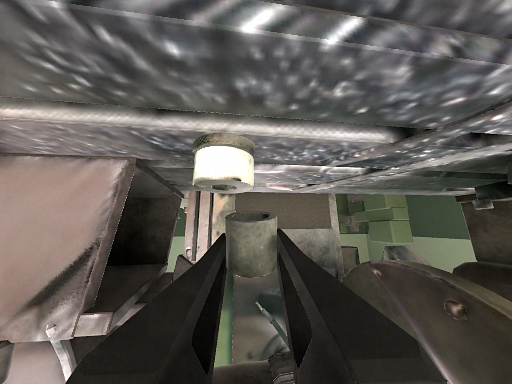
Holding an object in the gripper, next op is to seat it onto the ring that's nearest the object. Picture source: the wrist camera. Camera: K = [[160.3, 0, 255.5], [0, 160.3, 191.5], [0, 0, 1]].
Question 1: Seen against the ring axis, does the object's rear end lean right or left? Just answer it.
right
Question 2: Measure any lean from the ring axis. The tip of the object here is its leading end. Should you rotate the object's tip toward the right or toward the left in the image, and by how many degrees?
Toward the right, 2°
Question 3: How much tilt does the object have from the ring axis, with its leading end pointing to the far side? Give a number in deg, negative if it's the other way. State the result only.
-16
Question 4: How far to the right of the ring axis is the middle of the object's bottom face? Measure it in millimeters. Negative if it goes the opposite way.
18.4
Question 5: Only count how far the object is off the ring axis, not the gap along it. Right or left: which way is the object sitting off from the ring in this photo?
right
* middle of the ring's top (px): x=224, y=187
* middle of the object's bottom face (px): x=251, y=215
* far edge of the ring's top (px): x=226, y=193
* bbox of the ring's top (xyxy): [192, 179, 253, 193]
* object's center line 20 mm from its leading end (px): x=251, y=244
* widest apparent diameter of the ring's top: 62 px
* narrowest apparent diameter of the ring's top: 14 px
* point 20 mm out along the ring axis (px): x=223, y=217
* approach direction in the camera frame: [-0.01, -0.98, 0.21]
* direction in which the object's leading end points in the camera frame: [-0.01, -1.00, -0.07]
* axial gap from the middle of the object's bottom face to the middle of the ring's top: 18.7 mm
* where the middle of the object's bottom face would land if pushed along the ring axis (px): x=251, y=187
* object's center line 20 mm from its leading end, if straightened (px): x=251, y=247
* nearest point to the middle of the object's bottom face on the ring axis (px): x=223, y=215
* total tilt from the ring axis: 16°
